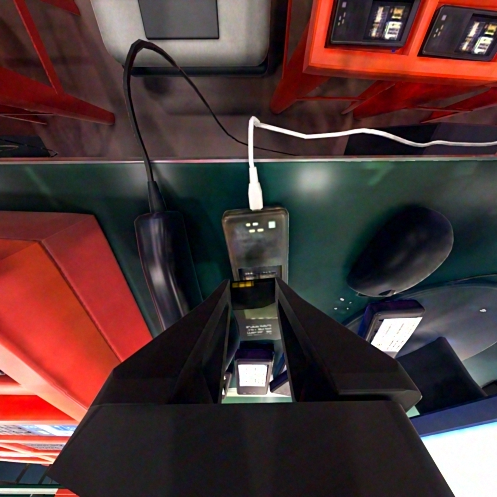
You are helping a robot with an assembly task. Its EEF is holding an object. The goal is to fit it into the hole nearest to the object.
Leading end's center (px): [255, 306]
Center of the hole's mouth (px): [262, 290]
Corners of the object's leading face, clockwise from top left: [227, 281], [276, 276], [279, 327], [238, 330]
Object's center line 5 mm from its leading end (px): [255, 311]
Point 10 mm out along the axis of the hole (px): [262, 299]
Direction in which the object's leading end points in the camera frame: [0.01, -0.46, 0.89]
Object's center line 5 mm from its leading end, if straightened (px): [255, 312]
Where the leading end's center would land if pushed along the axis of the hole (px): [254, 283]
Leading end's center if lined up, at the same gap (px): [263, 313]
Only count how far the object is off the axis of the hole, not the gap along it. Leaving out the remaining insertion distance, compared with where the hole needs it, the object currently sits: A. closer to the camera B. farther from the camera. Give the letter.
A
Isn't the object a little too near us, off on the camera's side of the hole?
Yes
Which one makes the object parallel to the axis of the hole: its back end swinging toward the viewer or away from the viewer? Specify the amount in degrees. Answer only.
Away, 5°
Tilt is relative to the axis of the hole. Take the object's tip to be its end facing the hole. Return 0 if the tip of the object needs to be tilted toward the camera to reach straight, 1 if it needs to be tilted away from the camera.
0
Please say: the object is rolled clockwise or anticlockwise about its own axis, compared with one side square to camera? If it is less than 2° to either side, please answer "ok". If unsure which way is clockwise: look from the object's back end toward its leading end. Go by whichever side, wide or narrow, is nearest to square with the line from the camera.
Anticlockwise
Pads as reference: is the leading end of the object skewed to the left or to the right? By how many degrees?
Can't tell exactly from this view: somewhere between 6° left and 23° right. I'd look again from closer, or from another side.
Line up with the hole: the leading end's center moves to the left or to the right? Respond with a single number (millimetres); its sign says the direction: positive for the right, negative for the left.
6.2
